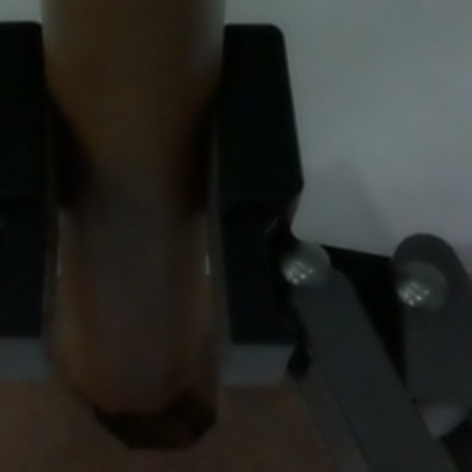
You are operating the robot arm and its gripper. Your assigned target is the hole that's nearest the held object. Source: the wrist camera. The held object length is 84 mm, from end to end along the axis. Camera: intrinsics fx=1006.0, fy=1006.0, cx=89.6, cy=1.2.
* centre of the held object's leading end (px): [132, 354]
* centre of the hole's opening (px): [156, 393]
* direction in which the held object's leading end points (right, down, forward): [0.03, 0.77, 0.64]
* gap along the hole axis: 5 mm
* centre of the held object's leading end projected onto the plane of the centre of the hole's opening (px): [133, 382]
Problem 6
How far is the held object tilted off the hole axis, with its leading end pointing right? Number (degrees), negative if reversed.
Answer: -1
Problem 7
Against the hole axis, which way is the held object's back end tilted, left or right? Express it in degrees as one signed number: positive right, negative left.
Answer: +1
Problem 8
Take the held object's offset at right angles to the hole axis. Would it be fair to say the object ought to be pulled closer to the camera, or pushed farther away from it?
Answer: pulled
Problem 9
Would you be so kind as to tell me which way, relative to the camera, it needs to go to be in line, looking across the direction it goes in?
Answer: Toward the camera
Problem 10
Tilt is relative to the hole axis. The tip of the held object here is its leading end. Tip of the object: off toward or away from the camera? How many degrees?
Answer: Away, 11°
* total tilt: 11°
